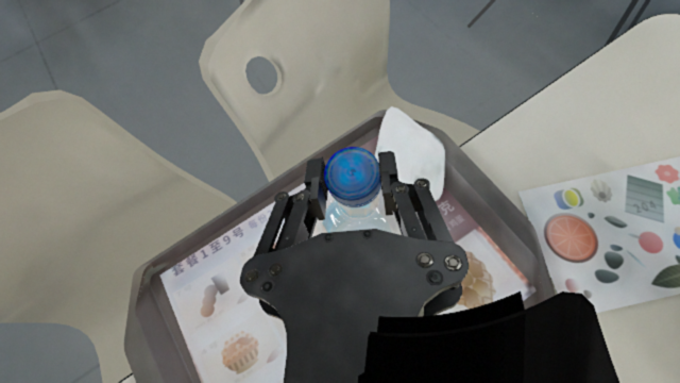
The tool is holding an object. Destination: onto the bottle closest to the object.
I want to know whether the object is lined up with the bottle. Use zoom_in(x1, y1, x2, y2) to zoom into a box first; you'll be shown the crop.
zoom_in(290, 130, 400, 240)
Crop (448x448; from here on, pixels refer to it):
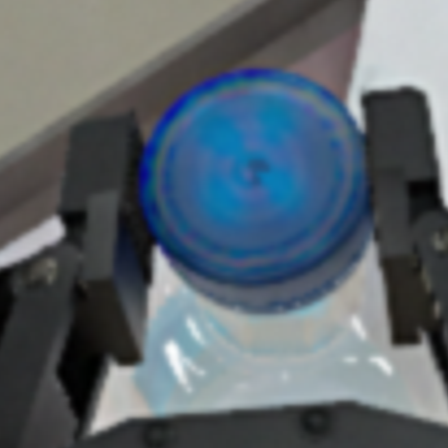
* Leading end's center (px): [266, 211]
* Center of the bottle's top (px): [277, 242]
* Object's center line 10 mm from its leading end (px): [258, 188]
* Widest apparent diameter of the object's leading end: 220 px
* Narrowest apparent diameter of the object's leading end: 204 px
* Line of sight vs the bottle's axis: 20 degrees
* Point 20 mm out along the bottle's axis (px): [274, 190]
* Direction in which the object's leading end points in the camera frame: [0.16, 0.29, 0.95]
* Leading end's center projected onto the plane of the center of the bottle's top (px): [267, 220]
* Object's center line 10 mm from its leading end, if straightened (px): [264, 184]
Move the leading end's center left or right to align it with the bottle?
Right
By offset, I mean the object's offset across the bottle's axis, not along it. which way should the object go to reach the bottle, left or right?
right
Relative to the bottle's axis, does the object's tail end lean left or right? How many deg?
5 degrees left
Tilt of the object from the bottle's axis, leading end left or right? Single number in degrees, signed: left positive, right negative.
-5
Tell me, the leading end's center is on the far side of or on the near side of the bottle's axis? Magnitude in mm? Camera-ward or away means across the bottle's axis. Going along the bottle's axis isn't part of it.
4 mm to the far side
